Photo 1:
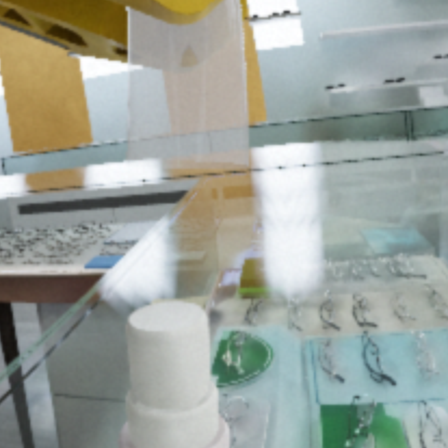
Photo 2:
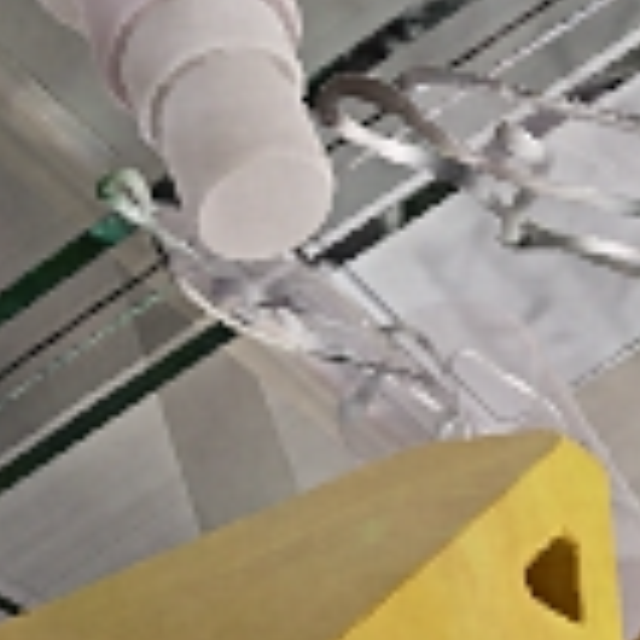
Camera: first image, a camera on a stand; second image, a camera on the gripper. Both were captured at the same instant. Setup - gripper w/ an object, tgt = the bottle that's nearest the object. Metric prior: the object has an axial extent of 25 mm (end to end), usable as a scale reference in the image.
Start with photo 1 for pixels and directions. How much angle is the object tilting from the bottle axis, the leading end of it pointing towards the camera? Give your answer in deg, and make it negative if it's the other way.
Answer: +10
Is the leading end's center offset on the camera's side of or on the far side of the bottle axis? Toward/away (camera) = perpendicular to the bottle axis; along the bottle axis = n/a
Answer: camera's side
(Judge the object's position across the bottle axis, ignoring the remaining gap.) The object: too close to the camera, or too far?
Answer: Too close
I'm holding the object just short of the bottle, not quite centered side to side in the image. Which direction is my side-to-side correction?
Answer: Leftward.
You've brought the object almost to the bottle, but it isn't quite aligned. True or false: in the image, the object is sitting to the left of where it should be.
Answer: False
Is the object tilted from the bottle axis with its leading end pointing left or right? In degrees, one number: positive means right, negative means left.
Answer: -8
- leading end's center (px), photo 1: (187, 165)
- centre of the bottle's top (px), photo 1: (166, 315)
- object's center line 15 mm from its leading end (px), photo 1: (186, 55)
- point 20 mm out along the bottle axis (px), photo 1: (152, 184)
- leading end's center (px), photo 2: (439, 391)
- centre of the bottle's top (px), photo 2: (265, 210)
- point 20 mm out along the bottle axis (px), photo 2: (338, 388)
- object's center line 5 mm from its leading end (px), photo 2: (461, 430)
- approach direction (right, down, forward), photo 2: [-0.38, -0.70, 0.60]
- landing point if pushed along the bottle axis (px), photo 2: (348, 191)
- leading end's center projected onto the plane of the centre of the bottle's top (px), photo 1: (202, 325)
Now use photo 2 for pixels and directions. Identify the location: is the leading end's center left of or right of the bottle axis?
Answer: right
